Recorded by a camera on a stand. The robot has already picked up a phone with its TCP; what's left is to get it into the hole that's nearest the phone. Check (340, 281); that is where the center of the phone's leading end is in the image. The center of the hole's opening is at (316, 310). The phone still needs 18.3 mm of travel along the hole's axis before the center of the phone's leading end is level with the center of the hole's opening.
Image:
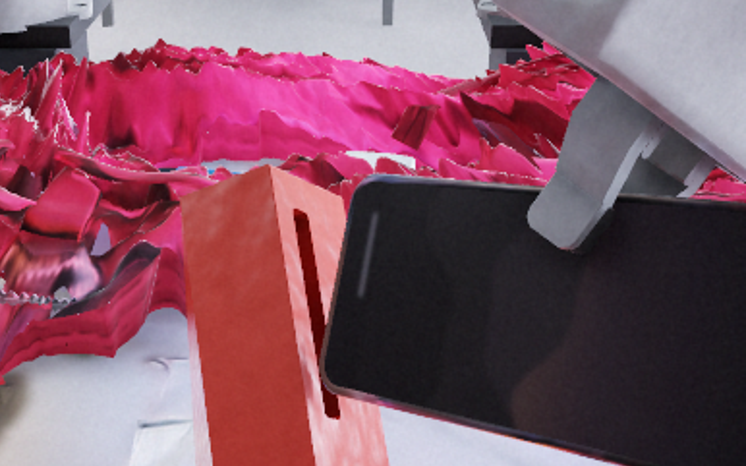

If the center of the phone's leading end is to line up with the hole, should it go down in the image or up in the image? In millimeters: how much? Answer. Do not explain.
Down, 7.8 mm

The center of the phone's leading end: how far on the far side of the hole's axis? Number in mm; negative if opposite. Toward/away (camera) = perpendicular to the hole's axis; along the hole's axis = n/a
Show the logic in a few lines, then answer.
Leading end at (340, 281), hole at (316, 310)
Gap along the axis ≈ 18.3 mm
Pushed straight in, it lands at (296, 294)
Its miss has a component of 13.7 px toward the camera
Scale that way ≈ 1.27 px/mm
Offset = 13.7 / 1.27 = 10.8 mm
Answer: -10.8

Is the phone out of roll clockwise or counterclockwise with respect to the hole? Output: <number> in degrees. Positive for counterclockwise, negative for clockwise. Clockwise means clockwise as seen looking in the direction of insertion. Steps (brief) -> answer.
Across its leading end, its midline runs from (322, 375) to (357, 188)
Matched to the hole, that would run from (321, 375) to (358, 189)
So it's rolled about 1° counterclockwise
Answer: 1

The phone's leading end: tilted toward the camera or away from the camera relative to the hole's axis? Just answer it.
Away

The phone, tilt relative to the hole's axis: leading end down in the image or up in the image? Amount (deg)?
Up, 22°

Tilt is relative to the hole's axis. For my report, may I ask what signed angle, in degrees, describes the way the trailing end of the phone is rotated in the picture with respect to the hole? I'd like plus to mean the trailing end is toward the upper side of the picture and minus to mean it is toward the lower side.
-22°

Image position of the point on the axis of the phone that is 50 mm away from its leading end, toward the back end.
(465, 302)

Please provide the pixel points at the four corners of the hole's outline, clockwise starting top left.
(291, 206), (307, 213), (341, 419), (325, 418)

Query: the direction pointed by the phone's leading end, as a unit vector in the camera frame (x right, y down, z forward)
[-0.77, -0.09, 0.64]

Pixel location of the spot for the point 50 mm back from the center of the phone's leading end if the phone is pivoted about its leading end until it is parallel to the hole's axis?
(469, 242)
